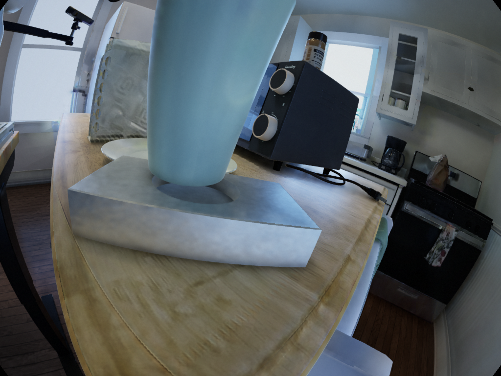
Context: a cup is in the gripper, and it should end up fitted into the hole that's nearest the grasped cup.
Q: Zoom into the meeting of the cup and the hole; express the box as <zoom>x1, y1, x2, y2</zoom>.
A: <zoom>20, 20, 310, 310</zoom>
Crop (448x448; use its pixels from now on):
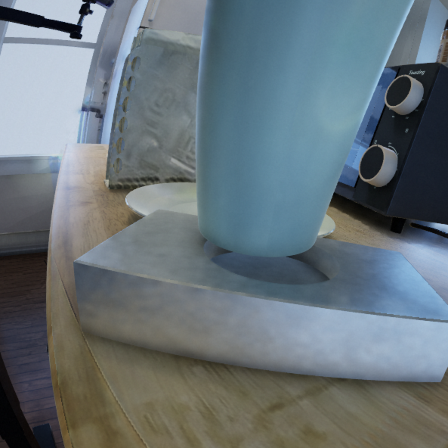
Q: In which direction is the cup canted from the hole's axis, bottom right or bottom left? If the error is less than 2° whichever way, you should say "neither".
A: neither
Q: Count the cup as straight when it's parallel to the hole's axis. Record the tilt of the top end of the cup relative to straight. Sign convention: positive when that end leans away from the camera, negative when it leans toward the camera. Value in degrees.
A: -6°
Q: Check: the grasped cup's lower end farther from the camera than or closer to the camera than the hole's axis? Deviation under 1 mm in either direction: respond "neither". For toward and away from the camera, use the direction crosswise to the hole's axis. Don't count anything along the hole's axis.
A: farther
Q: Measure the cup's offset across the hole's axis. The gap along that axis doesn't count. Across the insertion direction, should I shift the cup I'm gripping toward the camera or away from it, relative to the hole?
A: I should shift it toward the camera.
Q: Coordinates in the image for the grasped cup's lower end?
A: (257, 230)
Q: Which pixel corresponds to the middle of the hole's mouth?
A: (272, 253)
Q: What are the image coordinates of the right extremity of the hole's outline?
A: (339, 264)
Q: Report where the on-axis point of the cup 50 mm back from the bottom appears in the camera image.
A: (276, 119)
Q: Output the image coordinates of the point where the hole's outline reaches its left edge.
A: (205, 242)
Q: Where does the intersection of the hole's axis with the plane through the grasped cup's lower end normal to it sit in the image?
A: (274, 243)
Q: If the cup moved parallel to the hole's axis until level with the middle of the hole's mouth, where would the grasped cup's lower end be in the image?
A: (255, 239)
